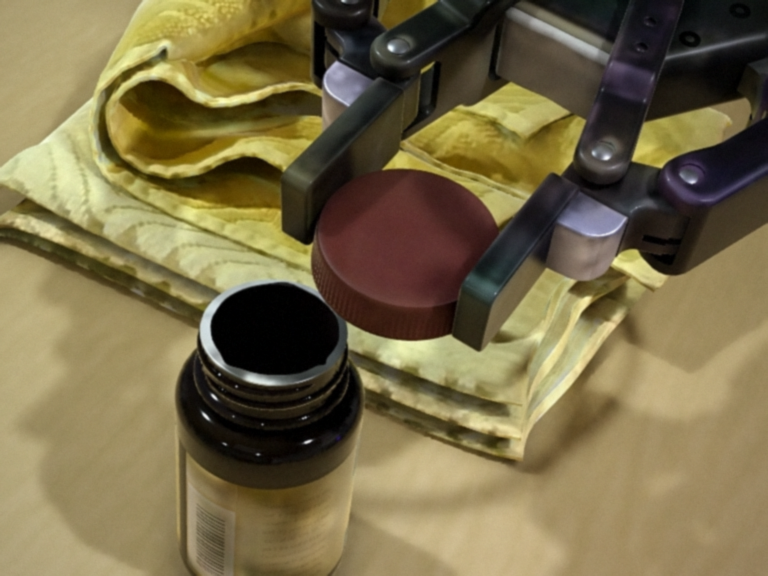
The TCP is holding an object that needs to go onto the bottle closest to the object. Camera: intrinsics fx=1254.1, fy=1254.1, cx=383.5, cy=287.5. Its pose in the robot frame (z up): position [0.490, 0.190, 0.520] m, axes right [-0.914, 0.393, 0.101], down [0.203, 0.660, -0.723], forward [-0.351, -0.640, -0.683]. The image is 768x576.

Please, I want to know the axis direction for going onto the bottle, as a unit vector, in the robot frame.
[0.00, 0.00, -1.00]

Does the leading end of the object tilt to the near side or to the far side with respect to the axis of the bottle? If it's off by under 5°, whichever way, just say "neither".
Far side

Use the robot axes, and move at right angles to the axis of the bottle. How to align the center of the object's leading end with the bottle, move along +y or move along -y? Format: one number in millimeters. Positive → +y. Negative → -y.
-13.5

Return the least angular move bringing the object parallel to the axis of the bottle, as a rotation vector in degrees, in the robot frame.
[7, -3, 0]

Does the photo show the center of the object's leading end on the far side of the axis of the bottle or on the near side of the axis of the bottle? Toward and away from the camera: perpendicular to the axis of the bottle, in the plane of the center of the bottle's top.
Near side

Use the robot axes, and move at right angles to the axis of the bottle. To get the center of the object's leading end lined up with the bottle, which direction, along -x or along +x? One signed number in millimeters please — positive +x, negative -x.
+24.6

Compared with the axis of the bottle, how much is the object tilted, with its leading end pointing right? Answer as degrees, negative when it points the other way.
0

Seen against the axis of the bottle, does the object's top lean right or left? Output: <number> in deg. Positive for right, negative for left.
0
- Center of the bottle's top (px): (274, 329)
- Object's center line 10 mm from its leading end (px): (409, 236)
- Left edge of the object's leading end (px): (311, 256)
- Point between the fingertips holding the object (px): (378, 270)
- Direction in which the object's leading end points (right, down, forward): [-0.09, 0.62, 0.78]
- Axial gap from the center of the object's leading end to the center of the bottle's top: 25.6 mm
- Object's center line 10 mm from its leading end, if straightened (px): (409, 232)
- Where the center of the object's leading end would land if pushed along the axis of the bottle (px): (392, 345)
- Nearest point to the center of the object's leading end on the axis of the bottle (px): (279, 248)
